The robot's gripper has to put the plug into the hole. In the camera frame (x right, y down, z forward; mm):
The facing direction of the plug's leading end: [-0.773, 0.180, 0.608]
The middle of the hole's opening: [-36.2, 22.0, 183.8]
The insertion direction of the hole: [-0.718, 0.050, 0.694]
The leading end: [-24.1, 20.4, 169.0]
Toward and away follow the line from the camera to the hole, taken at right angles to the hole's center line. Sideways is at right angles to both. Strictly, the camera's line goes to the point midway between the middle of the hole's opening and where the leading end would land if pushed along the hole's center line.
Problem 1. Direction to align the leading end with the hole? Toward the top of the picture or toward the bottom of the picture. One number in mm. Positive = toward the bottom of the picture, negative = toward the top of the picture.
0.4
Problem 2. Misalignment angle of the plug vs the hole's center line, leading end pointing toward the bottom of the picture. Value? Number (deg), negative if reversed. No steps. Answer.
8
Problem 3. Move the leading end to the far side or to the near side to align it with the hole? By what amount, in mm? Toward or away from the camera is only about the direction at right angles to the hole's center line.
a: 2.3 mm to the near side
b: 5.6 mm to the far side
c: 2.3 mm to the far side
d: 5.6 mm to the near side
c
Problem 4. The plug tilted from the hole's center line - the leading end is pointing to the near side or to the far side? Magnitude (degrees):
5° to the near side
